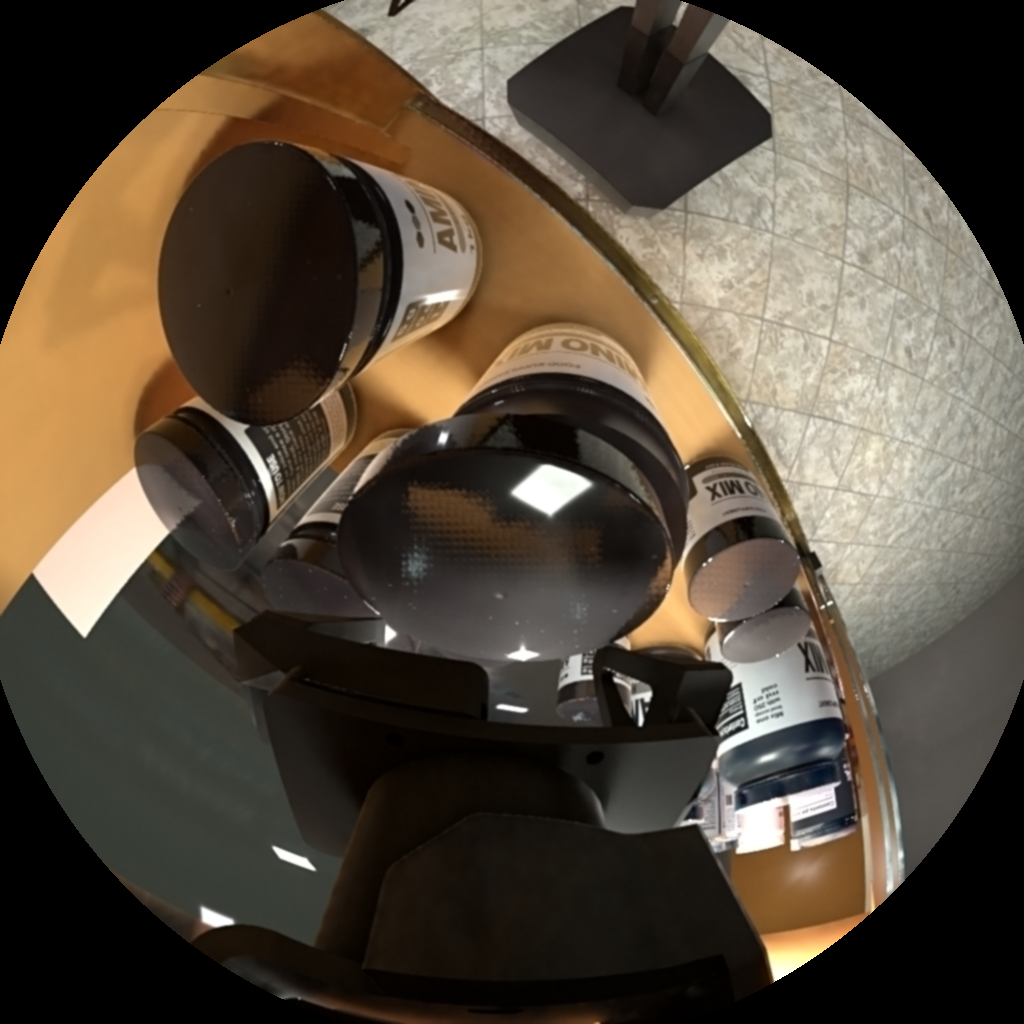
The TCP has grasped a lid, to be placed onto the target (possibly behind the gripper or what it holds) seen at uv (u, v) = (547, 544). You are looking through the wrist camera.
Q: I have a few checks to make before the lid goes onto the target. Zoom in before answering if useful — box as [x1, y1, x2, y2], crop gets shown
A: [330, 260, 840, 770]
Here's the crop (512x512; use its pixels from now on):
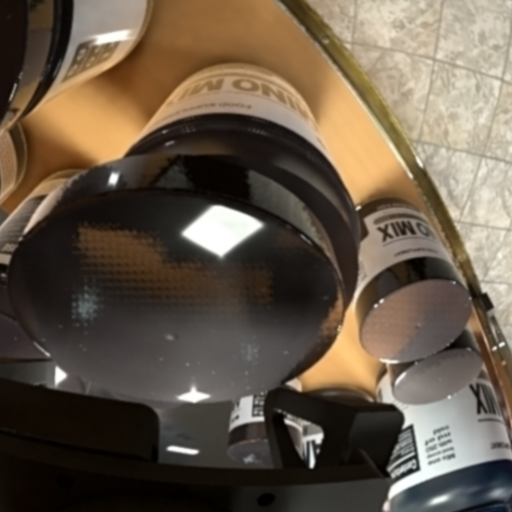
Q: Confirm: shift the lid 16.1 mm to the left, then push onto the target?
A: Not yet. That move goes the wrong way. Tilt the lid's tail end 6° to the left and 5° nearer to the camera, pivoting on its leading end. Shift the lid 16.1 mm to the right. Then slide it straight on.
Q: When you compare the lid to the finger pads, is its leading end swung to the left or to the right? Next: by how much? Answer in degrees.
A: 1° right
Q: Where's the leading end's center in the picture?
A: (175, 295)
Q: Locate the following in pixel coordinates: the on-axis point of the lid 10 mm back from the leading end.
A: (173, 315)
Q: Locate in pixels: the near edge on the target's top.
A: (248, 156)
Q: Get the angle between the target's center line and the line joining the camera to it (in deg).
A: 43
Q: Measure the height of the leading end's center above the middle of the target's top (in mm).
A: 10.2
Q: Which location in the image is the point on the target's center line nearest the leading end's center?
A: (216, 303)
